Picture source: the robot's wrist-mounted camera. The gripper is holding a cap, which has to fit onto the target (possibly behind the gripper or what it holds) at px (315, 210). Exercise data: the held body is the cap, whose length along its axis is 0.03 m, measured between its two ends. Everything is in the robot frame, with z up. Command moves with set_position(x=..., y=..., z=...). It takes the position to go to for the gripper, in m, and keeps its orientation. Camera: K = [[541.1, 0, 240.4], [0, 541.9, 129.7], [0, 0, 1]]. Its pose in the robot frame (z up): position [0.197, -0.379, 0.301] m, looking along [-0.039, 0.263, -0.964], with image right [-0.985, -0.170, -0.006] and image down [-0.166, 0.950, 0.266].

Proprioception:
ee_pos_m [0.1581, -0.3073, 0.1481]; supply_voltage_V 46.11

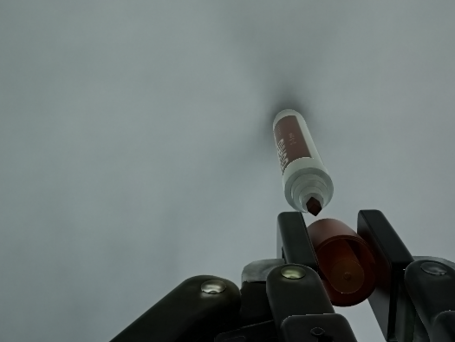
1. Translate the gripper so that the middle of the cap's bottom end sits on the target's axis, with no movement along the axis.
set_position(x=0.1624, y=-0.3144, z=0.1481)
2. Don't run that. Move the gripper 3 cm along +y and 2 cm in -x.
set_position(x=0.1381, y=-0.2773, z=0.1481)
